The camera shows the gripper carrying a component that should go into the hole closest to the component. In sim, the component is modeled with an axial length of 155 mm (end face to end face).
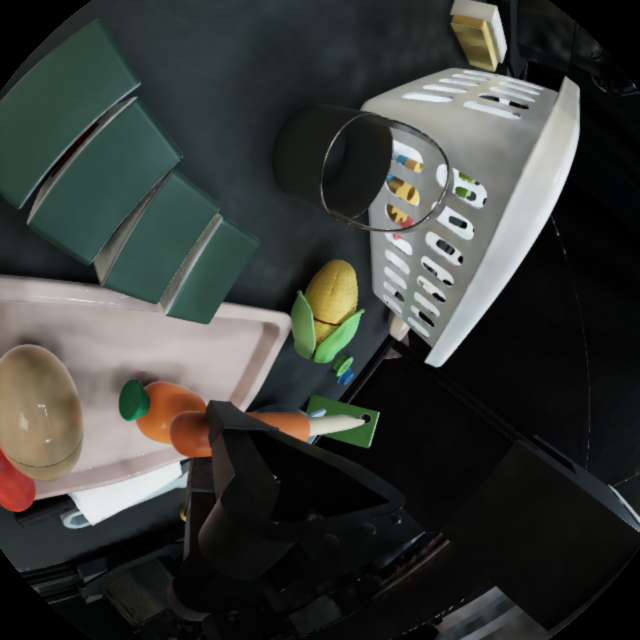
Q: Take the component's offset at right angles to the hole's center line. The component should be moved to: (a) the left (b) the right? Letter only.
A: a
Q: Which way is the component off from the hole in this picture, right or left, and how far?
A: Right, 4.4 mm
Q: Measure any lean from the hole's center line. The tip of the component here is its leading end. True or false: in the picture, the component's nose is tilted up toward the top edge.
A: True
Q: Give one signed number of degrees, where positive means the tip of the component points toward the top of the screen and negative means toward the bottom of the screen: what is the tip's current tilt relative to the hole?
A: 3.6
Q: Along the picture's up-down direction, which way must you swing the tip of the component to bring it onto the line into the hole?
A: Downward
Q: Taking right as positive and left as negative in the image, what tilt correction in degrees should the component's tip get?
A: -22.5°
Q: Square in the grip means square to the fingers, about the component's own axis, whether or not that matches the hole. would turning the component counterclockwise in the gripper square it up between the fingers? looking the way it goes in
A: no
